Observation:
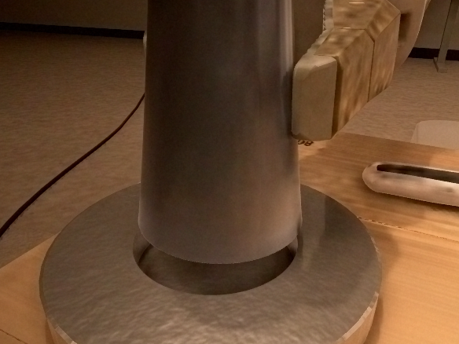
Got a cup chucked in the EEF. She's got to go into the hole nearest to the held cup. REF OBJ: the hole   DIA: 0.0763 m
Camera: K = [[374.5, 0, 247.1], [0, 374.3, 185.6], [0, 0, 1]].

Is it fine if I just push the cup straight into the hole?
No. Shift the cup 2.5 mm left and 3.4 mm towards the camera. Then guide it straight in.
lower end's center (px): (221, 214)
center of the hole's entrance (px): (216, 236)
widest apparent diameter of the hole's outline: 165 px
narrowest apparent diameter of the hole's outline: 97 px
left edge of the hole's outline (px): (133, 239)
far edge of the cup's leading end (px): (220, 179)
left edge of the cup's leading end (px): (139, 215)
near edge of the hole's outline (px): (216, 295)
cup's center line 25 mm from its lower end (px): (221, 165)
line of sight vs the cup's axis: 59°
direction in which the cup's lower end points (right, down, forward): [-0.04, 0.90, 0.44]
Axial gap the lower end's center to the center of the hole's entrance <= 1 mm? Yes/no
no
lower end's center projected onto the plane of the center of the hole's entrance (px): (221, 232)
